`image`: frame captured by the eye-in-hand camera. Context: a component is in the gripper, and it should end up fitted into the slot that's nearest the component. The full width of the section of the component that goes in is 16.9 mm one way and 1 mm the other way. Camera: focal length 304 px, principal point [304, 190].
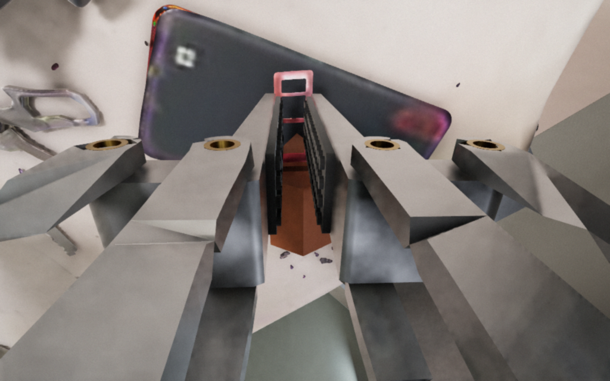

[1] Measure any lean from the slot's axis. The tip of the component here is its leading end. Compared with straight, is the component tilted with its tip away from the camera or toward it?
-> It's tilted with its tip toward the camera.

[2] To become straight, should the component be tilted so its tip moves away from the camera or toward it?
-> It should be tilted so its tip moves away from the camera.

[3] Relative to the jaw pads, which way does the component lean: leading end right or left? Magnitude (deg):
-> Right, 1°

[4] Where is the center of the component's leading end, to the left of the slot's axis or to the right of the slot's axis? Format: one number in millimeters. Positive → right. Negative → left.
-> -4

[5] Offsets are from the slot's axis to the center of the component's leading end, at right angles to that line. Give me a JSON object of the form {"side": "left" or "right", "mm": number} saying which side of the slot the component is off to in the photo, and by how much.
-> {"side": "left", "mm": 4}

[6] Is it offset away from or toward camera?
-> Away

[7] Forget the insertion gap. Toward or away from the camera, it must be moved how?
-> Toward the camera

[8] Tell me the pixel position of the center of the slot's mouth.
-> [301, 168]

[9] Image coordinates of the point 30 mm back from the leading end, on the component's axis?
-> [291, 94]

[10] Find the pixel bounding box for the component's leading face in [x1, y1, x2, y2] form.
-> [274, 161, 310, 163]

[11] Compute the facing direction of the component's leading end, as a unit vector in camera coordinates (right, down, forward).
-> [0.00, 0.92, 0.39]

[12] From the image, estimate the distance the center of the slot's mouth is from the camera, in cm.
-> 14.0 cm

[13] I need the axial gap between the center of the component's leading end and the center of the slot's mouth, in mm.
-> 2 mm

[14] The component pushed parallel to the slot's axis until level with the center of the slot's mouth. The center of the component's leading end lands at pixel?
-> [292, 166]

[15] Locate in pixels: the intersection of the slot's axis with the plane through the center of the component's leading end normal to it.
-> [301, 164]
